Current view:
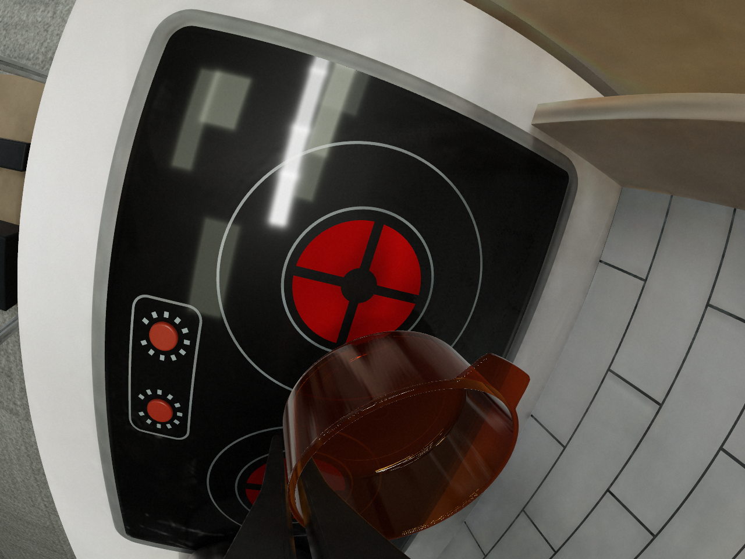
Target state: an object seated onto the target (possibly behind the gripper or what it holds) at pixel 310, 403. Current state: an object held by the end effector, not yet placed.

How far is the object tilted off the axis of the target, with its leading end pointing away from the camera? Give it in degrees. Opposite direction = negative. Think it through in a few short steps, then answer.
If it were straight, the object would be seen about 41° from end-on
It's seen about 46° from end-on
Its rear end leans 46 - 41 = 5° away from the camera, so its leading end points toward the camera
Final answer: -5
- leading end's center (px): (379, 411)
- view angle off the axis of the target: 37°
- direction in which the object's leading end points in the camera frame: [-0.29, -0.36, 0.89]
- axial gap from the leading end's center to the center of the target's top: 12.5 mm
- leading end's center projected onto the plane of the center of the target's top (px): (371, 394)
